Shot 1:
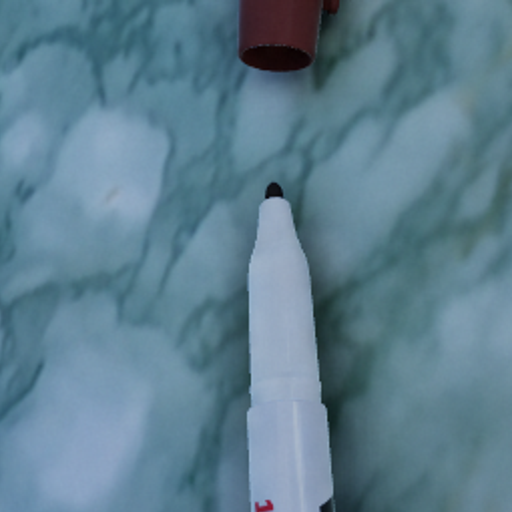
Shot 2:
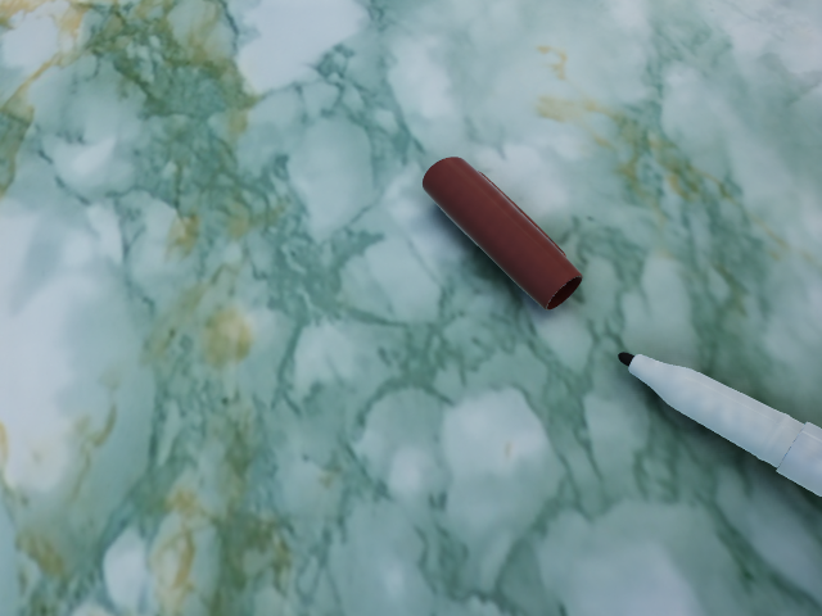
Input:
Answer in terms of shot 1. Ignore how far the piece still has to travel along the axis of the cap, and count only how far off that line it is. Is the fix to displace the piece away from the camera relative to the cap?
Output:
No
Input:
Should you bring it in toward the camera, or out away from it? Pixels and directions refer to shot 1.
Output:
In toward the camera
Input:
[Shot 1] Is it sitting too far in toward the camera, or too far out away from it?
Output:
Too far out away from it
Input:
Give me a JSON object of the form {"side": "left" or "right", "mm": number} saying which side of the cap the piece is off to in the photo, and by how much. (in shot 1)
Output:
{"side": "right", "mm": 0.9}
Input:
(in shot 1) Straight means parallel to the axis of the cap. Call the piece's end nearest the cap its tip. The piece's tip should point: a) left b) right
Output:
b
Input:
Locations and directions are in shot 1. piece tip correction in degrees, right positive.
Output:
6.7
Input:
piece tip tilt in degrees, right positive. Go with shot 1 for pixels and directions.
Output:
-6.7
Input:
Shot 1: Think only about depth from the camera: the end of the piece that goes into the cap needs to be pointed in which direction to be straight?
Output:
Toward the camera
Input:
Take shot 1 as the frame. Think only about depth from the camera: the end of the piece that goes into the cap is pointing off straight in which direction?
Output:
Away from the camera
